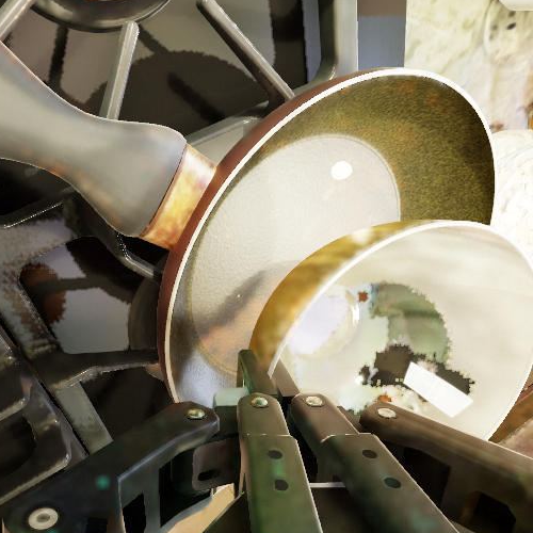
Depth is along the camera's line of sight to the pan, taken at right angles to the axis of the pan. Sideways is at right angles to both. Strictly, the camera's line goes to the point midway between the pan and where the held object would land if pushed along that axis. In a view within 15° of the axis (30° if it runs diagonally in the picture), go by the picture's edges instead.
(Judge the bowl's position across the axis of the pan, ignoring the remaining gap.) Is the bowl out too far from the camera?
No

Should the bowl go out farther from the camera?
Yes

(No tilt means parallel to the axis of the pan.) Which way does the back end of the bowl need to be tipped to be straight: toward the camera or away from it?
The back end needs to be tipped away from the camera.

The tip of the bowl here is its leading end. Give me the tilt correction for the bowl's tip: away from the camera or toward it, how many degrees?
Toward the camera, 13°

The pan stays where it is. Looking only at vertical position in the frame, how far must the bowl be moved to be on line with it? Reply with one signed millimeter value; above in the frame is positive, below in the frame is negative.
+17 mm

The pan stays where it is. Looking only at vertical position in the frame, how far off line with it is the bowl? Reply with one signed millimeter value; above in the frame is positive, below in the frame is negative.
-17 mm
